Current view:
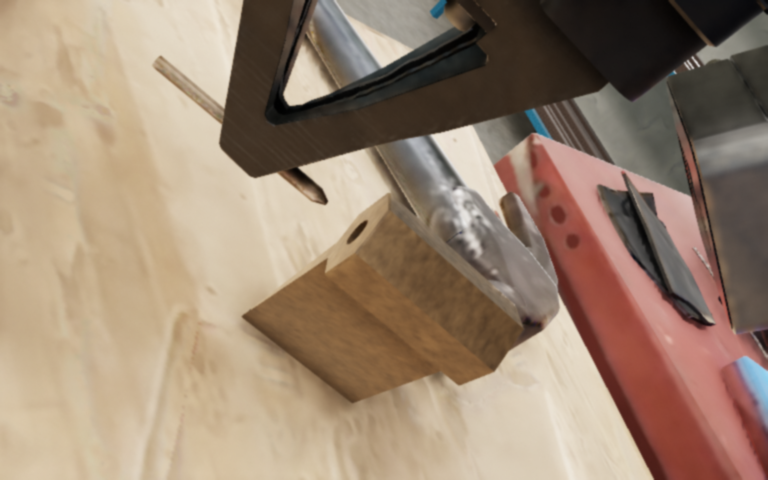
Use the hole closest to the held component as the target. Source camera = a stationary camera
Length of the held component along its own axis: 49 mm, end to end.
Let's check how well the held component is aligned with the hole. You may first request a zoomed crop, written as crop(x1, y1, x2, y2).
crop(270, 140, 390, 260)
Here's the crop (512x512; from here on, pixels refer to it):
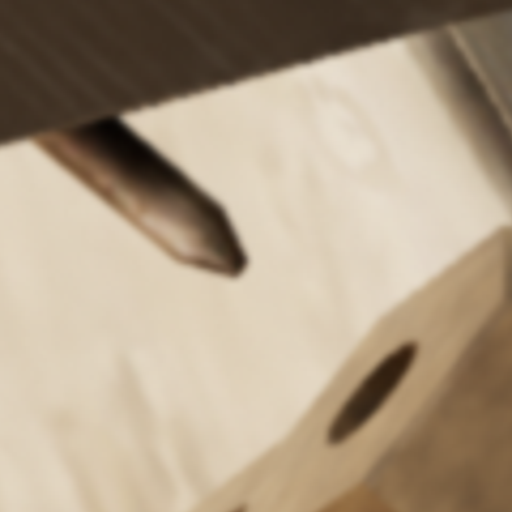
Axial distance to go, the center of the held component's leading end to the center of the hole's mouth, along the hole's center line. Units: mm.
9 mm
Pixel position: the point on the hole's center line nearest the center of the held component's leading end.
(243, 283)
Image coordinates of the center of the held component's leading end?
(242, 270)
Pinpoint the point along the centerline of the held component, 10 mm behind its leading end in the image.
(101, 151)
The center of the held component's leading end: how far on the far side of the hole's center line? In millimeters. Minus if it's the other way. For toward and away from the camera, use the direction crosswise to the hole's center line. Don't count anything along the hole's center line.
3
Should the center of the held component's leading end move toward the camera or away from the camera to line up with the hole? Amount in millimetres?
toward, 3 mm
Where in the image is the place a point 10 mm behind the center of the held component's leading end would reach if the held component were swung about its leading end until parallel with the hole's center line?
(103, 149)
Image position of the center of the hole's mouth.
(371, 393)
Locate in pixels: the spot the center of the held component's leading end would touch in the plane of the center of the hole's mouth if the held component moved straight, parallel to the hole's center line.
(367, 378)
